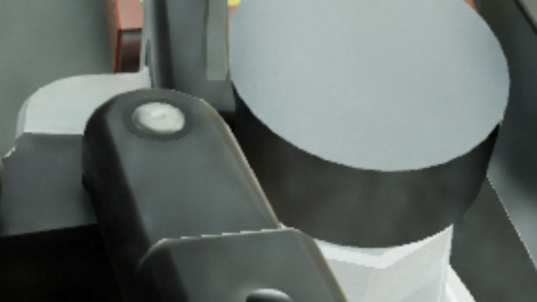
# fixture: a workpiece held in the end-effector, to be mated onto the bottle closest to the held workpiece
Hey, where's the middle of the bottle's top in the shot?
(345, 170)

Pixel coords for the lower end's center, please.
(349, 133)

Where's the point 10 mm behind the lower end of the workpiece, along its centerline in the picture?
(363, 69)

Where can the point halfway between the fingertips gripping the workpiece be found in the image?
(345, 34)

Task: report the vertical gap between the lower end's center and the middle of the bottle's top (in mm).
1.9 mm

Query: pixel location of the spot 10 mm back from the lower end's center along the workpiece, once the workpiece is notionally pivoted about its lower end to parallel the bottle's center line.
(364, 70)

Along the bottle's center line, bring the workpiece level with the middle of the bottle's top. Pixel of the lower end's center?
(347, 144)

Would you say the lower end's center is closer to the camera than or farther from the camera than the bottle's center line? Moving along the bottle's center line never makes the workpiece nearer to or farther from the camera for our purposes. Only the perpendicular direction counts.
Farther

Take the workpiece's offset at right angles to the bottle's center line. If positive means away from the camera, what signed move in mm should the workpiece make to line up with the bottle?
-3.5 mm

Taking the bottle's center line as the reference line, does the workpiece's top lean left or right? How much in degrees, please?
Left, 1°
